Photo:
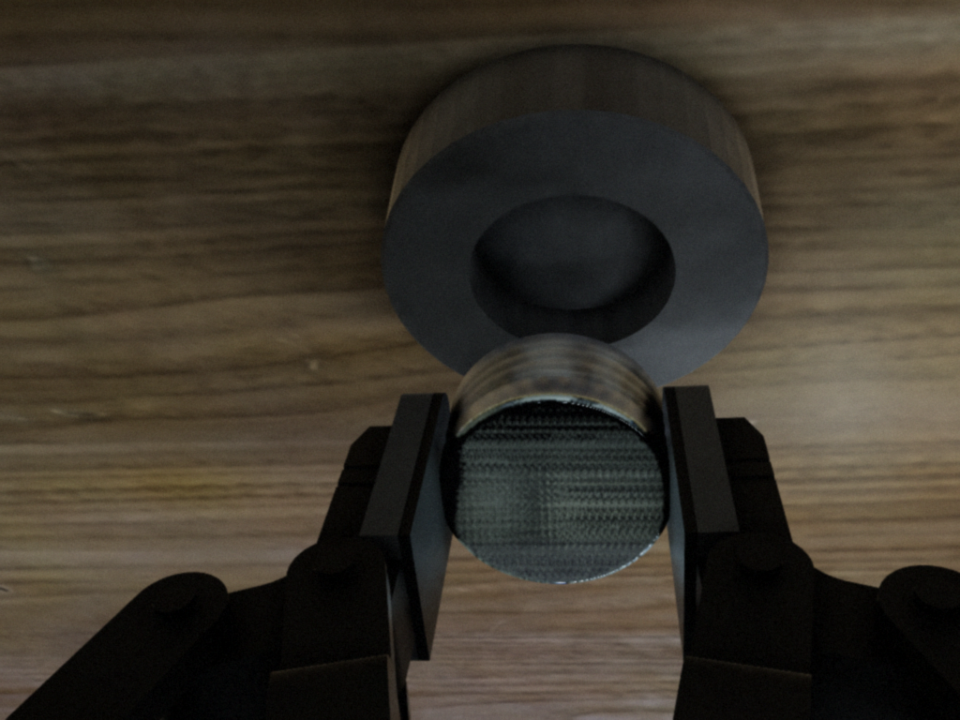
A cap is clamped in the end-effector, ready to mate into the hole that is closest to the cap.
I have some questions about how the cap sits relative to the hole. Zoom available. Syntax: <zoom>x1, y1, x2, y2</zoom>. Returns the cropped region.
<zoom>350, 10, 910, 570</zoom>
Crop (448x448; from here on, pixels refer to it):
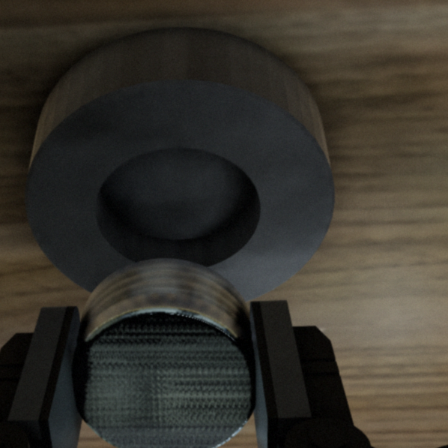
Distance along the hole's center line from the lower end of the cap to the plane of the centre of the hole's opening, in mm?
31.2 mm
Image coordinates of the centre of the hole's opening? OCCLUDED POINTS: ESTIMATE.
(177, 213)
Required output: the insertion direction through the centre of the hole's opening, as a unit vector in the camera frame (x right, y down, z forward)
[0.07, -0.72, 0.69]
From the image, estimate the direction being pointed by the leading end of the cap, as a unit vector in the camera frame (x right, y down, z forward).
[0.09, -0.50, 0.86]
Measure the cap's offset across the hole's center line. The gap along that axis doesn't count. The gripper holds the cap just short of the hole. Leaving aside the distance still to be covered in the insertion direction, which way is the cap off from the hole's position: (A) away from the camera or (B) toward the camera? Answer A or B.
A
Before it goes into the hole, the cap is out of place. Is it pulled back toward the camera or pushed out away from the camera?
Pushed out
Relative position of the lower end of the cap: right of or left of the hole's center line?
Left
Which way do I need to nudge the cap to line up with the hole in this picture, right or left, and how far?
Right, 2.0 mm
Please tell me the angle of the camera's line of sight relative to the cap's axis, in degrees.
34
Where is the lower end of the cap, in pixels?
(165, 333)
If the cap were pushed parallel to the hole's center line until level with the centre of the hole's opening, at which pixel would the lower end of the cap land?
(167, 229)
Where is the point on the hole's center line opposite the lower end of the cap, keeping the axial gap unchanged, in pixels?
(176, 318)
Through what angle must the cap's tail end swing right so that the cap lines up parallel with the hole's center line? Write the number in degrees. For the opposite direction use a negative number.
+1
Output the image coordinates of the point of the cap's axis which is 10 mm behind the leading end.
(164, 362)
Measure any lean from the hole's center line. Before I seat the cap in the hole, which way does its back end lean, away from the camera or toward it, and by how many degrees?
Toward the camera, by 16 degrees.
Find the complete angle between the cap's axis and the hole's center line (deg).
16
